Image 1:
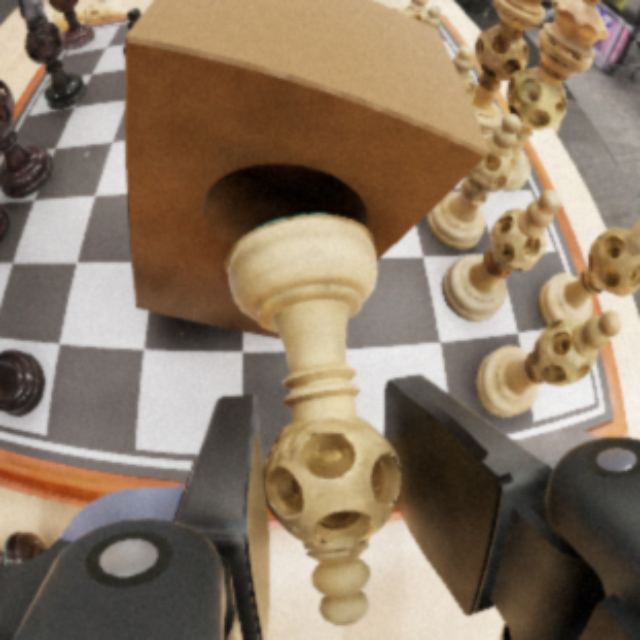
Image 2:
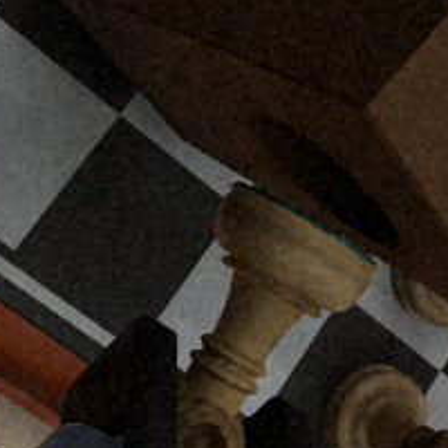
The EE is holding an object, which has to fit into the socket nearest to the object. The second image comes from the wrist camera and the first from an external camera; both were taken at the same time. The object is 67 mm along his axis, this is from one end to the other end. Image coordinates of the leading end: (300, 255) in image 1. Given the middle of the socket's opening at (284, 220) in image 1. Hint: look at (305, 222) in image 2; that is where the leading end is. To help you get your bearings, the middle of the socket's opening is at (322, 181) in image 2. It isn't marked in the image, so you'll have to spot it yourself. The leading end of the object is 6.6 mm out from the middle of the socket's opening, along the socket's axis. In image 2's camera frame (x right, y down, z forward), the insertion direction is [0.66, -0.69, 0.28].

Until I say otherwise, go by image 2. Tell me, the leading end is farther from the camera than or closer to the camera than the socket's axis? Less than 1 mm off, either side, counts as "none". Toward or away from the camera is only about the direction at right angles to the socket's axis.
Farther
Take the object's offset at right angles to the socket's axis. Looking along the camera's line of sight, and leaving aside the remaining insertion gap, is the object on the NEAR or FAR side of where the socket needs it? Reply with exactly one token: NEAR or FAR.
FAR
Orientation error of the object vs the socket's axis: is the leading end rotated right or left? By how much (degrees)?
Left, 12°
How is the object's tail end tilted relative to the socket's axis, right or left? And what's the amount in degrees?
Right, 12°
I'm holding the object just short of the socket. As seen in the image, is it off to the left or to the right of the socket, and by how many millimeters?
To the right, 2.4 mm
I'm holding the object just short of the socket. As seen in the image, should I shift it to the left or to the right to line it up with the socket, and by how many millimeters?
To the left, 2.4 mm
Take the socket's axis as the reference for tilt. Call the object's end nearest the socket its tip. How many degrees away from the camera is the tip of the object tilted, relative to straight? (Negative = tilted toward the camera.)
-4°
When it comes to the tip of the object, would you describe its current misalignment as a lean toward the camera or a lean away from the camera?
Toward
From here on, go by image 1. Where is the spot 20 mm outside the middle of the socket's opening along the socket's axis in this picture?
(274, 314)
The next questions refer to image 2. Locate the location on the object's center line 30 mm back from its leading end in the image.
(216, 383)
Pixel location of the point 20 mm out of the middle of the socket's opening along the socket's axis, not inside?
(244, 270)
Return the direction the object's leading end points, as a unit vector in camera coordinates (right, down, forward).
[0.50, -0.83, 0.25]
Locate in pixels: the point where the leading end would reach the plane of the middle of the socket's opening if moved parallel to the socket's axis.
(329, 193)
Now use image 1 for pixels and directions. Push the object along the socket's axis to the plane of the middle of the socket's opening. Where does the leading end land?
(302, 227)
